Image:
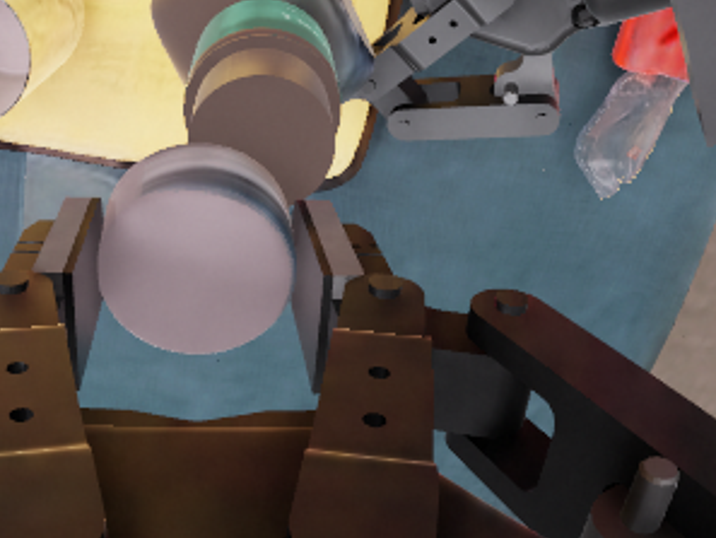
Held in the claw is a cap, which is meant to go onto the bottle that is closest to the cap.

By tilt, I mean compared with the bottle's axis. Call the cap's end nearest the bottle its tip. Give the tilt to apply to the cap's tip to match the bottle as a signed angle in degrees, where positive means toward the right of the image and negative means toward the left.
+5°
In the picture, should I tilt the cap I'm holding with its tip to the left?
No
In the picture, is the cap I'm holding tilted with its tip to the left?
Yes
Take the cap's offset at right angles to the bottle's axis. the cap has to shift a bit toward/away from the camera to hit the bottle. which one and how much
toward, 17 mm
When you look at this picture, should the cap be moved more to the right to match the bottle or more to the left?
right
